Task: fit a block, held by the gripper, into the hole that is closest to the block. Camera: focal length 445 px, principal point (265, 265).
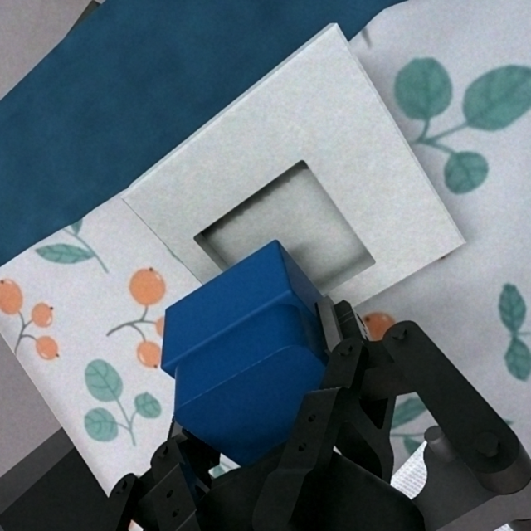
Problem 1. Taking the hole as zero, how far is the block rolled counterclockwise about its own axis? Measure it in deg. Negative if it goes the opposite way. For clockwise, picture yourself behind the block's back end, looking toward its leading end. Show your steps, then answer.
Across its leading end, its midline runs from (205, 345) to (312, 281)
Matched to the hole, that would run from (207, 346) to (310, 280)
So it's rolled about 3° clockwise
So: -3
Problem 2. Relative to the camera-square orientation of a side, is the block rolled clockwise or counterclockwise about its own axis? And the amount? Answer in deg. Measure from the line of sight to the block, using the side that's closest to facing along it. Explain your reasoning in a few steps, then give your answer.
Across its leading end, its midline runs from (205, 345) to (312, 281)
Square to the camera, that would run from (193, 325) to (320, 303)
So it's rolled about 27° counterclockwise
So: Counterclockwise, 27 degrees
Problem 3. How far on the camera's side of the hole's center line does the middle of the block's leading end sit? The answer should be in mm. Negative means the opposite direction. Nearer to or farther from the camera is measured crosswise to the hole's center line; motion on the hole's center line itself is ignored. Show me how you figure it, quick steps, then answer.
Leading end at (257, 314), hole at (285, 250)
Gap along the axis ≈ 13.8 mm
Pushed straight in, it lands at (258, 299)
Its miss has a component of 48.7 px away from the camera
Scale that way ≈ 1.74 px/mm
Offset = 48.7 / 1.74 = 28.0 mm
So: -28.0
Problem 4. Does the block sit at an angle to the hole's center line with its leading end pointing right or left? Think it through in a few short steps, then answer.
Leading end at (257, 314)
50 mm back along its center line: (271, 398)
If it were straight, that would be at (253, 388)
The difference has a component of 17.6 px right
At about 2.55 px/mm, that's 17.6 / 2.55 = 6.9 mm
Its back end leans asin(6.9 / 50) = 8° that way, so its leading end points left
So: Left
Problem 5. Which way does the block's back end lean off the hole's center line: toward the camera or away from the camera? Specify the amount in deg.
Away, 7 degrees
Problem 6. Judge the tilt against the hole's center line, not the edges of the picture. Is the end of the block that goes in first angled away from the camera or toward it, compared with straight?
toward
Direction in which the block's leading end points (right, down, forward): [-0.13, -0.57, 0.81]
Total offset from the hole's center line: 31.2 mm
